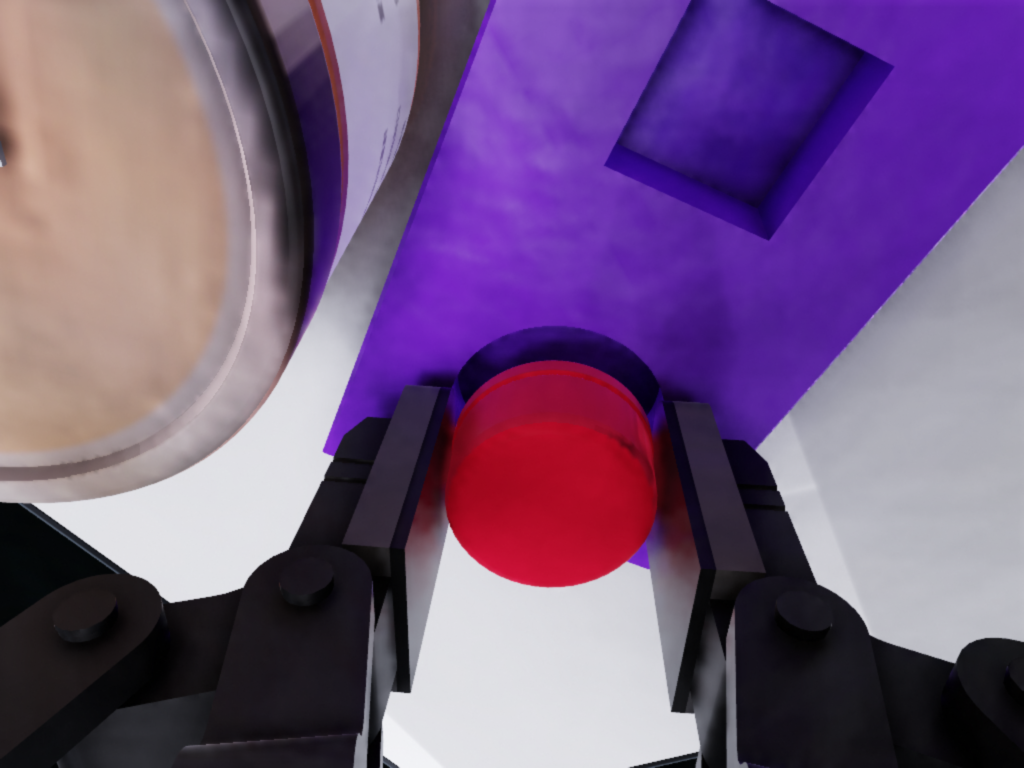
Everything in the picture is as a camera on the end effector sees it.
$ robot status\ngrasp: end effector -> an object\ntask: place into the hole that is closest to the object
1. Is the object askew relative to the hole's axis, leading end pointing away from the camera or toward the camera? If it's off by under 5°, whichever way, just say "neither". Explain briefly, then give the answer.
Leading end at [551, 449]
10 mm back along its center line: [550, 489]
If it were straight, that would be at [548, 497]
The difference has a component of 7.3 px toward the camera
At about 4.98 px/mm, that's 7.3 / 4.98 = 1.5 mm
Its tail end leans asin(1.5 / 10) = 9° that way, so its leading end points away from the camera
Answer: Away
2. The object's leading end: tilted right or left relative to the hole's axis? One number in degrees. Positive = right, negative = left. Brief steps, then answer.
Leading end at [551, 449]
10 mm back along its center line: [550, 489]
If it were straight, that would be at [548, 497]
The difference has a component of 1.3 px right
At about 7.13 px/mm, that's 1.3 / 7.13 = 0.2 mm
Its tail end leans asin(0.2 / 10) = 1° that way, so its leading end points left
Answer: -1
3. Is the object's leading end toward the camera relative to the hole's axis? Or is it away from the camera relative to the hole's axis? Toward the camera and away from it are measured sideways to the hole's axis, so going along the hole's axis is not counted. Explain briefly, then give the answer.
Leading end at [551, 449], hole at [555, 417]
Gap along the axis ≈ 3.1 mm
Pushed straight in, it lands at [553, 435]
Its miss has a component of 18.3 px away from the camera
Scale that way ≈ 4.93 px/mm
Offset = 18.3 / 4.93 = 3.7 mm
Answer: Away
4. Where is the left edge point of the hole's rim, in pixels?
[446, 408]
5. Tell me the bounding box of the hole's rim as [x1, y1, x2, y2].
[448, 326, 664, 493]
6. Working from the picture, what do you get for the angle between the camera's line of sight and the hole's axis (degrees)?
41°
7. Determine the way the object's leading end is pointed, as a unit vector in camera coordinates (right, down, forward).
[0.07, -0.49, 0.87]
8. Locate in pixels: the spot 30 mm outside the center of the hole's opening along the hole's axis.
[542, 578]
